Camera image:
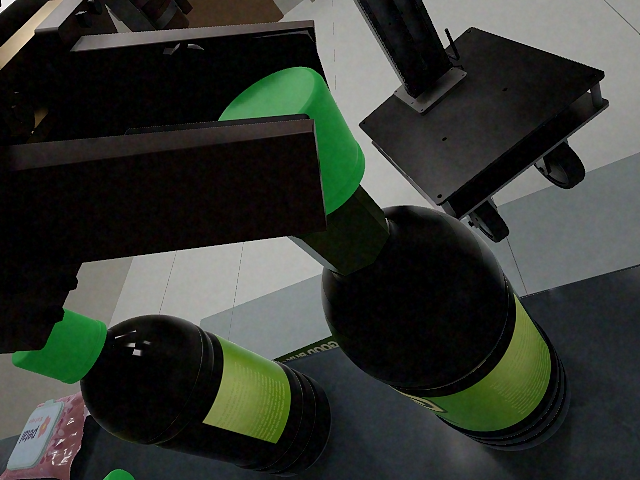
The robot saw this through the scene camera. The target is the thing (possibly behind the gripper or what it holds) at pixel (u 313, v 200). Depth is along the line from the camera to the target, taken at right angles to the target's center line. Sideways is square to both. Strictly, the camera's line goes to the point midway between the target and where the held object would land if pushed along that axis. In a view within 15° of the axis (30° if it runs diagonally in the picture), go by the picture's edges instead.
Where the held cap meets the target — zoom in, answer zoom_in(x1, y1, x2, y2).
zoom_in(180, 50, 400, 270)
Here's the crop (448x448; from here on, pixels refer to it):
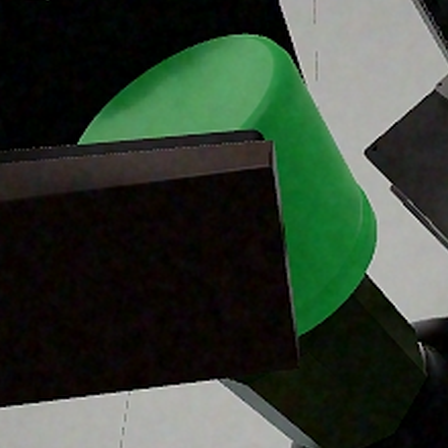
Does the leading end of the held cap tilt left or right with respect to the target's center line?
Left
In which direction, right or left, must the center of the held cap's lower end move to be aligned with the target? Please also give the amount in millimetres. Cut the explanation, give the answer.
Left, 3.7 mm
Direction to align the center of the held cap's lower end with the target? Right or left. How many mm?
Left, 3.7 mm
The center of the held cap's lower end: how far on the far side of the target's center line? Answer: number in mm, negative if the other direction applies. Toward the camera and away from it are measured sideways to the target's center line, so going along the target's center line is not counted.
1.0
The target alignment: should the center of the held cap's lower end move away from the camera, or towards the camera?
Towards
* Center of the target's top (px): (271, 305)
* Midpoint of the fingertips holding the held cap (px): (276, 146)
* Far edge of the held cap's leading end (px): (225, 219)
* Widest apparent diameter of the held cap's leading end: 231 px
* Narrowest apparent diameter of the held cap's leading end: 140 px
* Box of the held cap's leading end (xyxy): [171, 183, 378, 356]
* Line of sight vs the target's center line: 55°
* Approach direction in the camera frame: [0.57, 0.51, 0.64]
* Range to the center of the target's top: 11.0 cm
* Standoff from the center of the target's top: 4.1 mm
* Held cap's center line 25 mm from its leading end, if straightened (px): (140, 130)
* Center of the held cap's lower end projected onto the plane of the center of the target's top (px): (287, 283)
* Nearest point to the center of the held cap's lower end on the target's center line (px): (253, 288)
